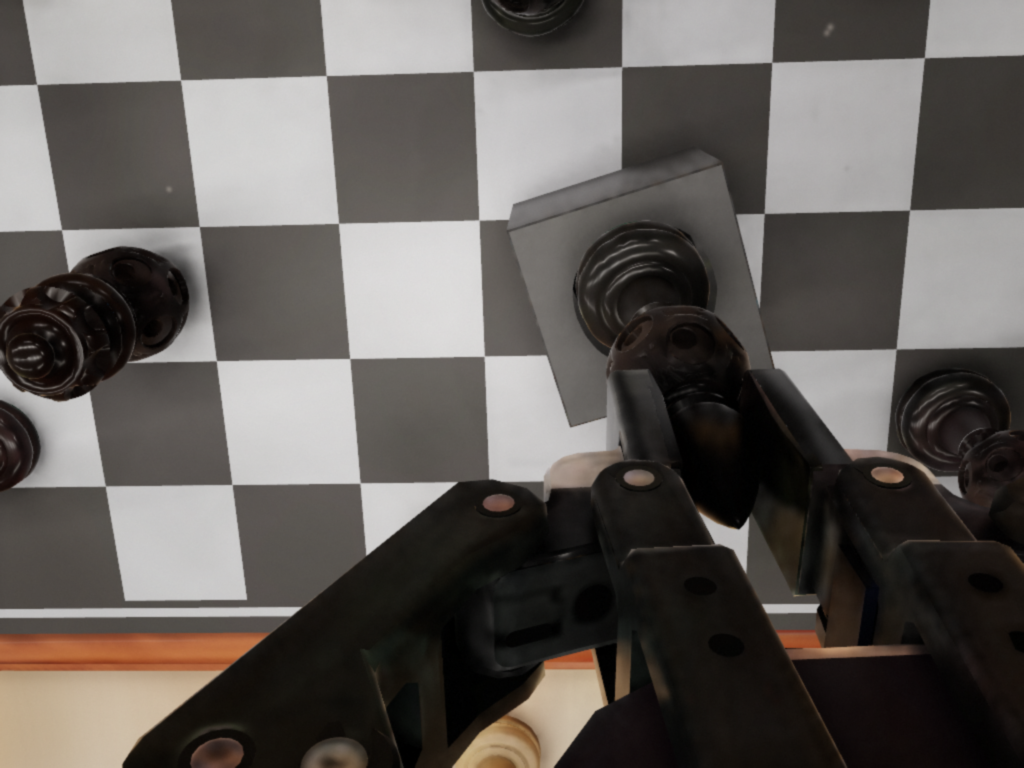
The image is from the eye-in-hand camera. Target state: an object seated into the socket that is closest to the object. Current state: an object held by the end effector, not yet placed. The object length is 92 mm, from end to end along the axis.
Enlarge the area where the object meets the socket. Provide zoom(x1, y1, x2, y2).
zoom(440, 90, 930, 580)
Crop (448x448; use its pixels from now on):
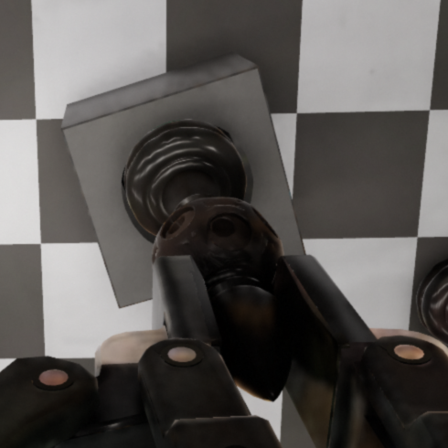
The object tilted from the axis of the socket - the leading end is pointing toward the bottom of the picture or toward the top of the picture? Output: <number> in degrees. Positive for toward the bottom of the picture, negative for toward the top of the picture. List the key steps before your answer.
Leading end at (180, 173)
50 mm back along its center line: (218, 274)
If it were straight, that would be at (202, 225)
The difference has a component of 50.0 px toward the bottom of the picture
At about 4.84 px/mm, that's 50.0 / 4.84 = 10.3 mm
Its back end leans asin(10.3 / 50) = 12° that way, so its leading end points toward the top of the picture
Answer: -12
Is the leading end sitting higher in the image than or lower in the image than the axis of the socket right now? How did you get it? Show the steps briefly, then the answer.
Leading end at (180, 173), socket at (187, 188)
Gap along the axis ≈ 4.8 mm
Pushed straight in, it lands at (178, 169)
Its miss has a component of 18.6 px toward the top of the picture
Scale that way ≈ 3.85 px/mm
Offset = 18.6 / 3.85 = 4.8 mm
Answer: Higher
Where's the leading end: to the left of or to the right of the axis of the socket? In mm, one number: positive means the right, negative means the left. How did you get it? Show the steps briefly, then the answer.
Leading end at (180, 173), socket at (187, 188)
Gap along the axis ≈ 4.8 mm
Pushed straight in, it lands at (178, 169)
Its miss has a component of 9.9 px to the left
Scale that way ≈ 3.93 px/mm
Offset = 9.9 / 3.93 = 2.5 mm
Answer: -2.5
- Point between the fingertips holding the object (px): (232, 301)
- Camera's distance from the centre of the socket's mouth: 23.1 cm
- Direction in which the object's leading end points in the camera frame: [-0.04, -0.50, 0.87]
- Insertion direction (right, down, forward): [0.04, -0.31, 0.95]
